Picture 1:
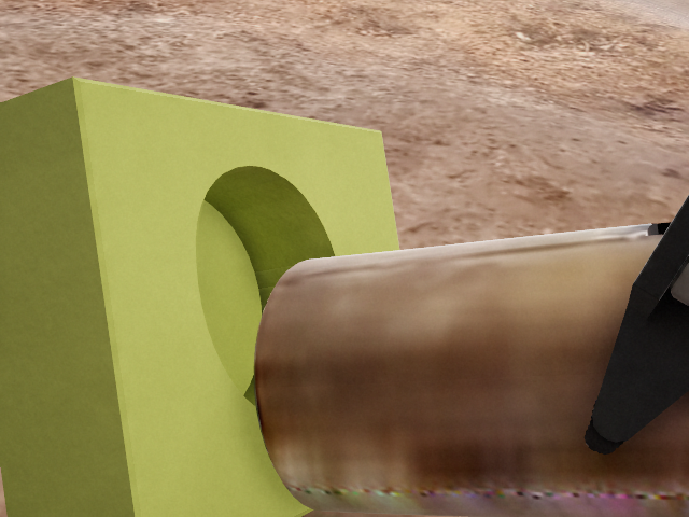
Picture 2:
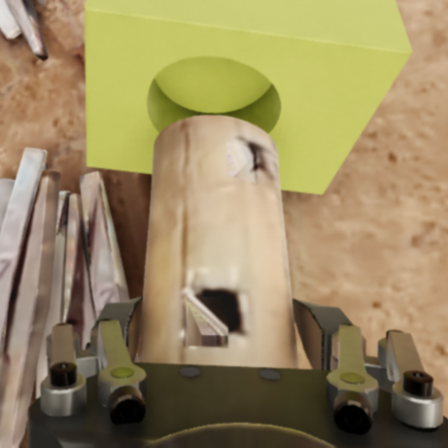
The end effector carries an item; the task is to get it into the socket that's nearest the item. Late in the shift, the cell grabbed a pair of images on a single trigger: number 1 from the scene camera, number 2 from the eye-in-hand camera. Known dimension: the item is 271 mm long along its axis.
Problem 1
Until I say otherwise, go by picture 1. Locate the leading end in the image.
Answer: x=317, y=384

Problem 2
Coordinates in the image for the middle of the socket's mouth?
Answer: x=276, y=290

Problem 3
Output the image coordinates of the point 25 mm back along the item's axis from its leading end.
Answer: x=404, y=381

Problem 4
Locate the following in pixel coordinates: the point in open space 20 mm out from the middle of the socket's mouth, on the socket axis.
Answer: x=341, y=279

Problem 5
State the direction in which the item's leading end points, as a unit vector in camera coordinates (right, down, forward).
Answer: [-0.87, 0.09, 0.48]

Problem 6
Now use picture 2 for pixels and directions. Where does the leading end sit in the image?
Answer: x=212, y=152

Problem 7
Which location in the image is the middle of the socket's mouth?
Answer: x=210, y=110

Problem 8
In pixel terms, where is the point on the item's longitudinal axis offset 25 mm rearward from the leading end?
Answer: x=212, y=194

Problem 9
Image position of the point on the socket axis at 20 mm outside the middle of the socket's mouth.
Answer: x=209, y=141

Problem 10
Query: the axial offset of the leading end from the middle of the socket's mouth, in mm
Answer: 4.6

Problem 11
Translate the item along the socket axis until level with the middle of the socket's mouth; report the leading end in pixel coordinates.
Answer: x=212, y=145

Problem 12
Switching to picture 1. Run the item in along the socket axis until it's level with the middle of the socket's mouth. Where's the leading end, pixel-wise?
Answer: x=303, y=385

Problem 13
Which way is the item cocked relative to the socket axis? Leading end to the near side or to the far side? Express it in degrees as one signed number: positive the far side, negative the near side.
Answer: -2

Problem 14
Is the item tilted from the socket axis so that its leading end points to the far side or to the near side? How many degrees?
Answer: 2° to the near side

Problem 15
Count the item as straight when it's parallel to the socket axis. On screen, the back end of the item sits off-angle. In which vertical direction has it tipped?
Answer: Down

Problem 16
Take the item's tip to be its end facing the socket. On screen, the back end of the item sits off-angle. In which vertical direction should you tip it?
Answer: Up

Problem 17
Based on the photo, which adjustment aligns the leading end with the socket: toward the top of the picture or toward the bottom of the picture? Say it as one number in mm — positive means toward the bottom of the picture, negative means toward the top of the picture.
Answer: -25.5

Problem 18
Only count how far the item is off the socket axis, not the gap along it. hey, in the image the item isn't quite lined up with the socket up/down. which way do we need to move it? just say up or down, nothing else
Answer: up

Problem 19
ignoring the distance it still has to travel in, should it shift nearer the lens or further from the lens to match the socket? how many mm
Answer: nearer the lens, 7.1 mm

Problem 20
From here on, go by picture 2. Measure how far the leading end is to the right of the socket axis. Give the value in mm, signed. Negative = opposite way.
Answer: 1.4

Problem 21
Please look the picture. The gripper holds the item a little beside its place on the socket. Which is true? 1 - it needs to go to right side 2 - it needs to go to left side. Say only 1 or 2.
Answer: 2

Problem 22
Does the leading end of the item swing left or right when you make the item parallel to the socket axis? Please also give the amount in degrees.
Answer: 1° right

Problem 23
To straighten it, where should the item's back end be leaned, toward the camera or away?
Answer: It should be leaned toward the camera.

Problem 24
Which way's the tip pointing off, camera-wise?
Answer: Toward the camera.
